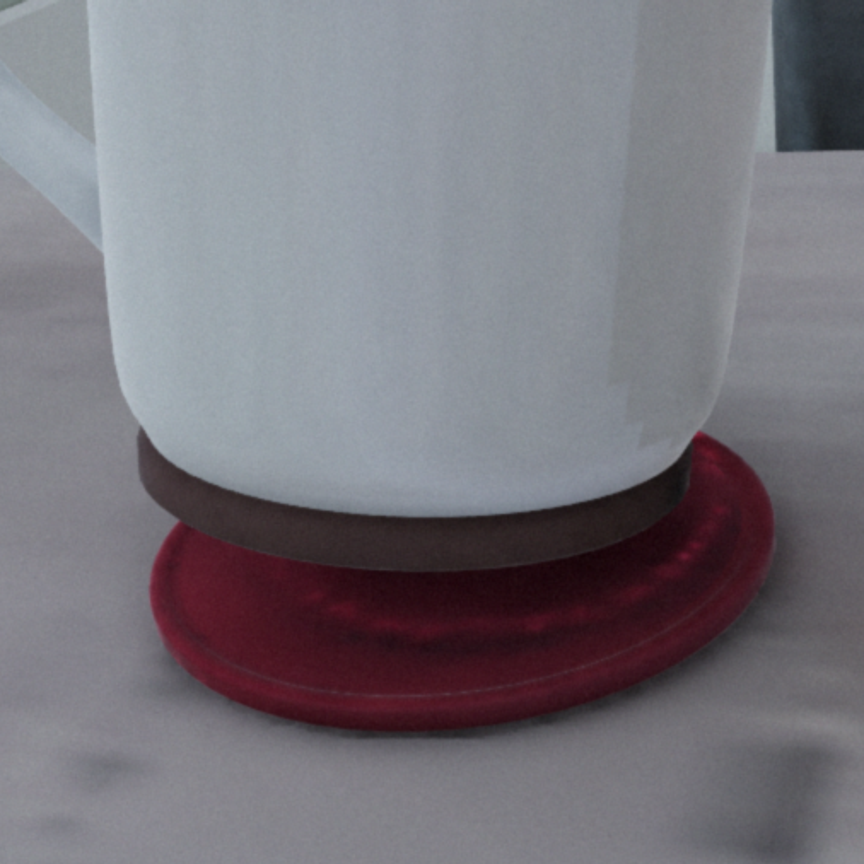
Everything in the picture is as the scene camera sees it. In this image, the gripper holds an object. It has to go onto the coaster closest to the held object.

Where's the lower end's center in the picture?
[414, 464]
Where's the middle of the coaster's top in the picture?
[455, 526]
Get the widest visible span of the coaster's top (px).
634 px
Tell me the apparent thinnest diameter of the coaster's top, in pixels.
301 px
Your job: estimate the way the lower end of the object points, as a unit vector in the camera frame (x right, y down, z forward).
[-0.01, 0.93, 0.36]
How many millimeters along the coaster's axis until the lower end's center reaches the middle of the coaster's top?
11 mm
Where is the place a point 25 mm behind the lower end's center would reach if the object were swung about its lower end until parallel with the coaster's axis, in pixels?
[388, 295]
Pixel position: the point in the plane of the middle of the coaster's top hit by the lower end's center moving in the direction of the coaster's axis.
[424, 531]
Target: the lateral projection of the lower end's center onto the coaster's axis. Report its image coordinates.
[446, 459]
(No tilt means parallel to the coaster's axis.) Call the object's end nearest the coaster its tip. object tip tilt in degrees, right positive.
-9
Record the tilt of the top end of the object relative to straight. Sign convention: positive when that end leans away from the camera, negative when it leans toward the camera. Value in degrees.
6°
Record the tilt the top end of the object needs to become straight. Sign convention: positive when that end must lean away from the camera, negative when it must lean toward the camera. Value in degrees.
-6°
